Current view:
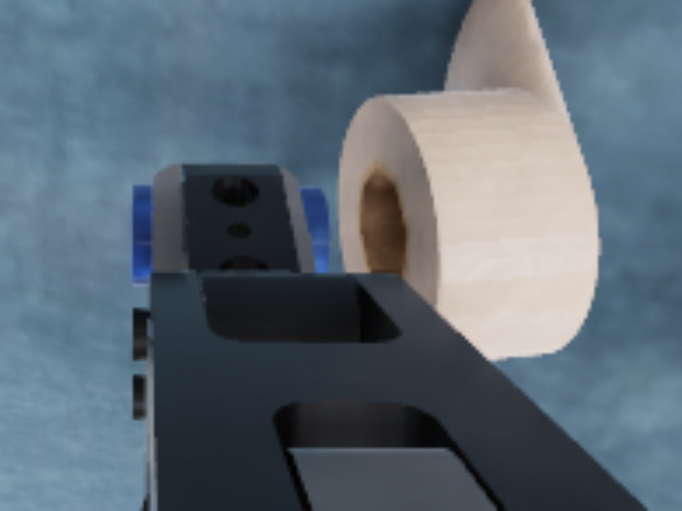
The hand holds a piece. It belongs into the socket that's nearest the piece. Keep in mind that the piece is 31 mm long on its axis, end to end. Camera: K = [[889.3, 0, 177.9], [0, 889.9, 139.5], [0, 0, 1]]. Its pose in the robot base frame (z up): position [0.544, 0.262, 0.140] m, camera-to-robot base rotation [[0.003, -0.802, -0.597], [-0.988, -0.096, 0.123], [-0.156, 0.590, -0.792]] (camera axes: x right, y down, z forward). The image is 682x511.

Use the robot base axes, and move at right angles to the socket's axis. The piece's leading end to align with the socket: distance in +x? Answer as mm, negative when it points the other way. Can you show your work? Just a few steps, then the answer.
Move down in the image ≈ 0.1 mm, along [-0.72, -0.18, 0.67]
Move away from the camera ≈ 3.8 mm, along [-0.69, 0.25, -0.68]
x: 0.1 × -0.72 + 3.8 × -0.69 = -2.7 mm
Answer: -2.7

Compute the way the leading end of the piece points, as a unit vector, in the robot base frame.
[-0.03, -0.98, -0.19]

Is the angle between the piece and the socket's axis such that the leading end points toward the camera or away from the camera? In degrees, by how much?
toward, 5°

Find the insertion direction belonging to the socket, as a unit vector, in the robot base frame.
[-0.04, -0.95, -0.31]

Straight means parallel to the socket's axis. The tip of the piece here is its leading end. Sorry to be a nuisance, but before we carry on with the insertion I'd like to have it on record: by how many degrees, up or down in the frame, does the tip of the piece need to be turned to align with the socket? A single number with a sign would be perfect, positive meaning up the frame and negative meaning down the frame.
+4°

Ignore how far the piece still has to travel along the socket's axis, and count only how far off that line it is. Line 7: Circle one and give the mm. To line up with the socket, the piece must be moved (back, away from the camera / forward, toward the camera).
Back, away from the camera, 3.8 mm

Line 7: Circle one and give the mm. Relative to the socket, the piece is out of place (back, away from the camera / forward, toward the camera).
Forward, toward the camera, 3.8 mm

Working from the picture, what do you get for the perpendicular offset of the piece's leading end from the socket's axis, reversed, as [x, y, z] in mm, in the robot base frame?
[-2.7, 0.9, -2.5]

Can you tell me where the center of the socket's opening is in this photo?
[381, 230]

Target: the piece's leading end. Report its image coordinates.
[320, 234]

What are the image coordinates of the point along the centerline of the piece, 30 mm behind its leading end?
[138, 234]

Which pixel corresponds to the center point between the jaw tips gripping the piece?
[221, 263]

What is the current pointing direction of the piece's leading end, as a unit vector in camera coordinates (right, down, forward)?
[1.00, 0.00, 0.05]

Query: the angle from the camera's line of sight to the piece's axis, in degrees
78°

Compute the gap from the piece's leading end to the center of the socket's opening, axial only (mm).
12.0 mm

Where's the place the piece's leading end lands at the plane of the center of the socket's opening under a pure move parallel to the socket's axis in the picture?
[389, 229]

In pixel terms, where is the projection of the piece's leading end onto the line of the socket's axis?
[314, 235]
